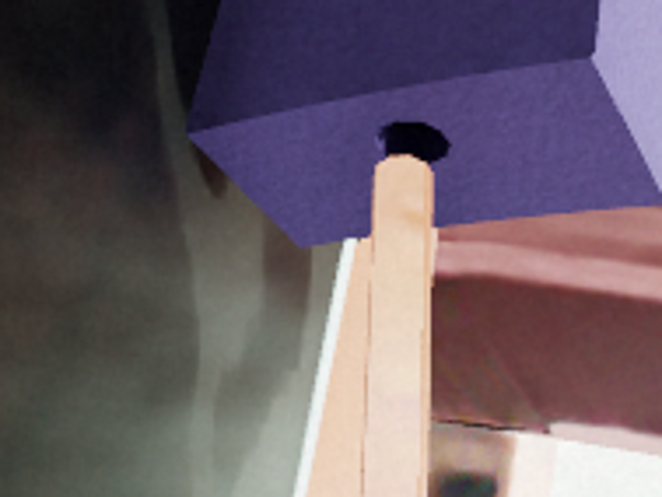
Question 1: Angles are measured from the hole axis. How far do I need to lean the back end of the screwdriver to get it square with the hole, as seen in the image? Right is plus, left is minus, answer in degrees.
-7.6°
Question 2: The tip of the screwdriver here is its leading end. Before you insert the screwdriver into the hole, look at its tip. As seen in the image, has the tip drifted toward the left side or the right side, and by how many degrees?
The left side, 7.6 degrees
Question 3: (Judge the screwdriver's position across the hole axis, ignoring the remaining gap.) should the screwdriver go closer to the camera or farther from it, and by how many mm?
farther from the camera, 4 mm
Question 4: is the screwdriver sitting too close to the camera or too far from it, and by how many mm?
too close to the camera, 4 mm
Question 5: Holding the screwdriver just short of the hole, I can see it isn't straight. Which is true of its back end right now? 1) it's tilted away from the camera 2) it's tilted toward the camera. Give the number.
2
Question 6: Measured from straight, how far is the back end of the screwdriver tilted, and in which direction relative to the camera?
8.9°, toward the camera
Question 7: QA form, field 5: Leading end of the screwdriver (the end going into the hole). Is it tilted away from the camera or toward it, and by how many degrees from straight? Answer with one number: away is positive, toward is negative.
8.9°
